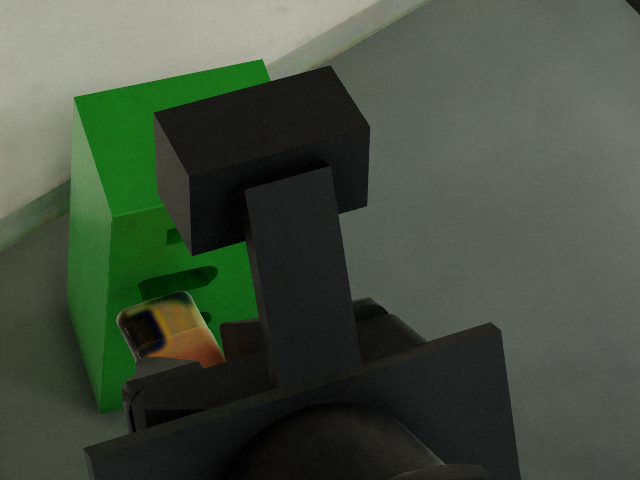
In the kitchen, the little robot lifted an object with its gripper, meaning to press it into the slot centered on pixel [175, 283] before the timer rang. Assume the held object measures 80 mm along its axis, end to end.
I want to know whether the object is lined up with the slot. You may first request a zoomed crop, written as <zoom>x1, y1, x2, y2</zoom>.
<zoom>50, 190, 310, 450</zoom>
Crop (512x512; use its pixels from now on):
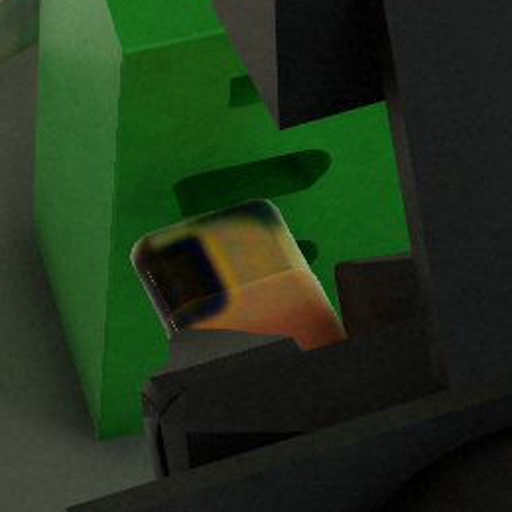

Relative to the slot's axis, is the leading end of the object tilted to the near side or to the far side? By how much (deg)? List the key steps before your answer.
Leading end at (202, 233)
10 mm back along its center line: (228, 284)
If it were straight, that would be at (221, 293)
The difference has a component of 5.0 px to the near side
At about 3.25 px/mm, that's 5.0 / 3.25 = 1.5 mm
Its back end leans asin(1.5 / 10) = 9° that way, so its leading end points to the far side
So: 9 degrees to the far side

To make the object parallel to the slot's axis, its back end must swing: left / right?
left

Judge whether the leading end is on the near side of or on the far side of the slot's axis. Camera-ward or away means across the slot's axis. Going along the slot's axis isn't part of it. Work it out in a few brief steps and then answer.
Leading end at (202, 233), slot at (247, 183)
Gap along the axis ≈ 7.2 mm
Pushed straight in, it lands at (188, 190)
Its miss has a component of 11.9 px to the near side
Scale that way ≈ 3.33 px/mm
Offset = 11.9 / 3.33 = 3.6 mm
So: near side
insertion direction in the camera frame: [-0.31, -0.83, 0.47]
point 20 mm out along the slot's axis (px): (287, 301)
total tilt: 12 degrees
